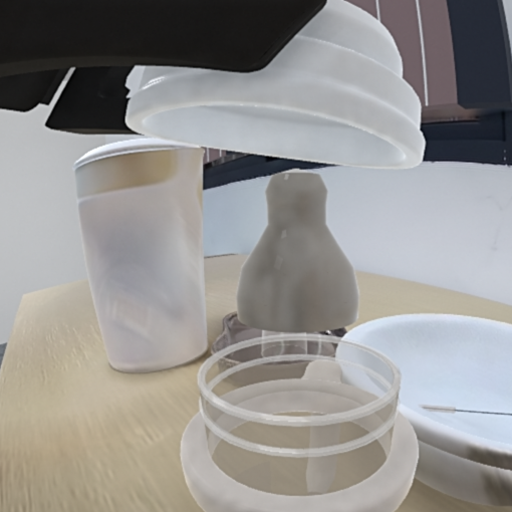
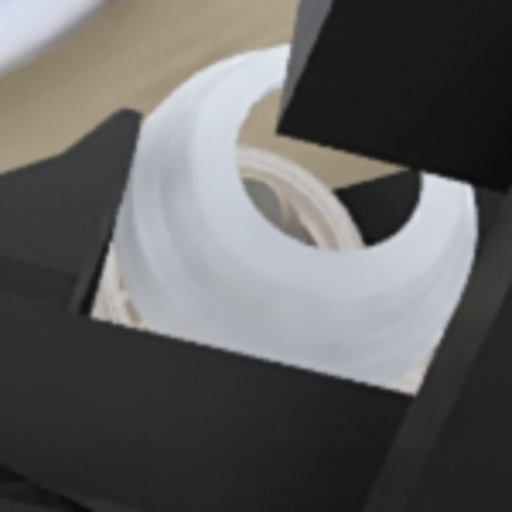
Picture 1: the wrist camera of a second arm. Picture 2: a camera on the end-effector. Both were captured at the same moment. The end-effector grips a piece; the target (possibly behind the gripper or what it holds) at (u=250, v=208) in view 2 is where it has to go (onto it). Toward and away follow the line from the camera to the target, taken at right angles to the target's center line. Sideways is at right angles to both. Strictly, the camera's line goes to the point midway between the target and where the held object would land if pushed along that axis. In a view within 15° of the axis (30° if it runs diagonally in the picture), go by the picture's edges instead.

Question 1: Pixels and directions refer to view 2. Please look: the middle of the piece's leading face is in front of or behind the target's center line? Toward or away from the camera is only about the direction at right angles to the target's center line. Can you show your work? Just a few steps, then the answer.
View 2: leading end at (291, 231), target at (250, 208)
View 1: leading end at (273, 140), target at (296, 172)
Let g be the gap along the axis, d the offset away from view 2's camera, and s the offset to the right in view 2
s ≈ 6.8 mm
In view 2 it looks -0.1 mm out along the axis: 0.29 g + 0.96 d - 0.05 s = -0.1
In view 1 it looks 6.1 mm out along the axis: 0.99 g + 0.05 d + 0.12 s = 6.1
Solving: g = 5.4 mm, d = -1.4 mm
Answer: In front
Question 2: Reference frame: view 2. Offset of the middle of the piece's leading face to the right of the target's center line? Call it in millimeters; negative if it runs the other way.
6.8
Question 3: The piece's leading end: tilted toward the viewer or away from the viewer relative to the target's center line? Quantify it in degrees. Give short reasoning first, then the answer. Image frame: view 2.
If it were straight, the piece would be seen about 17° from end-on
It's seen about 27° from end-on
Its upper end leans 27 - 17 = 10° away from the viewer, so its leading end points toward the viewer
Answer: Toward, 10°
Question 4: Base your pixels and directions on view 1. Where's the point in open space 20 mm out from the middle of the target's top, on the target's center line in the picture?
(293, 79)
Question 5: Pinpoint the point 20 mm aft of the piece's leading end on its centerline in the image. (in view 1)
(290, 44)
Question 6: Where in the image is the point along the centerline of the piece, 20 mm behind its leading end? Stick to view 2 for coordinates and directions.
(326, 172)
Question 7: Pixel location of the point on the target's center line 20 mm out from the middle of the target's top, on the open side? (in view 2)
(271, 170)
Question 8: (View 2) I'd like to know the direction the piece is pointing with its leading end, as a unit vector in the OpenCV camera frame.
[-0.22, 0.39, 0.89]
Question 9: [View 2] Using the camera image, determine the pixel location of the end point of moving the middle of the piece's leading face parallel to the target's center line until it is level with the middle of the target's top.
(285, 240)
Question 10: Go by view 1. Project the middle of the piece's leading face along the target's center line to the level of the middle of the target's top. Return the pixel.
(274, 168)
